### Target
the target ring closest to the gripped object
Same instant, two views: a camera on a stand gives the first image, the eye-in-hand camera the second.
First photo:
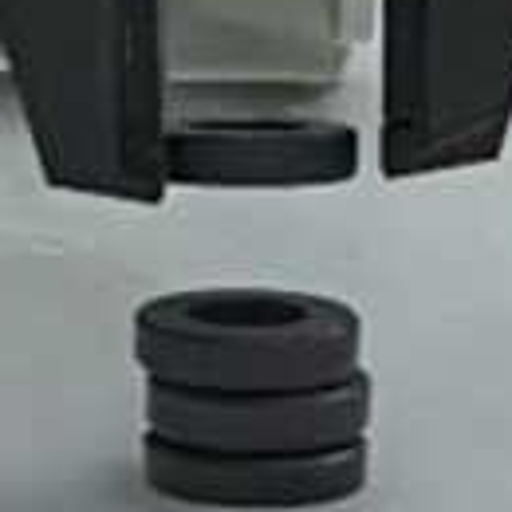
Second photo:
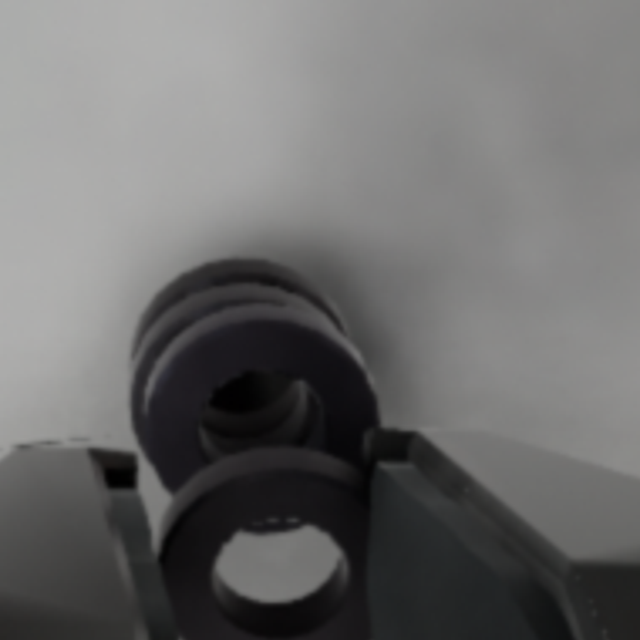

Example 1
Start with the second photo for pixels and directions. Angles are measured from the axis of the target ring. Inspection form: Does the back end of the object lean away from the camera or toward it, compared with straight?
The back end leans 5° away from the camera.
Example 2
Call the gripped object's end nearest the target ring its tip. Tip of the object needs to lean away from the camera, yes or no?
Yes
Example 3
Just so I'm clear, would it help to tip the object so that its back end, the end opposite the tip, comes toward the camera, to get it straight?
Yes
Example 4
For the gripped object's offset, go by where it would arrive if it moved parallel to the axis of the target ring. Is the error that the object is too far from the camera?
Yes
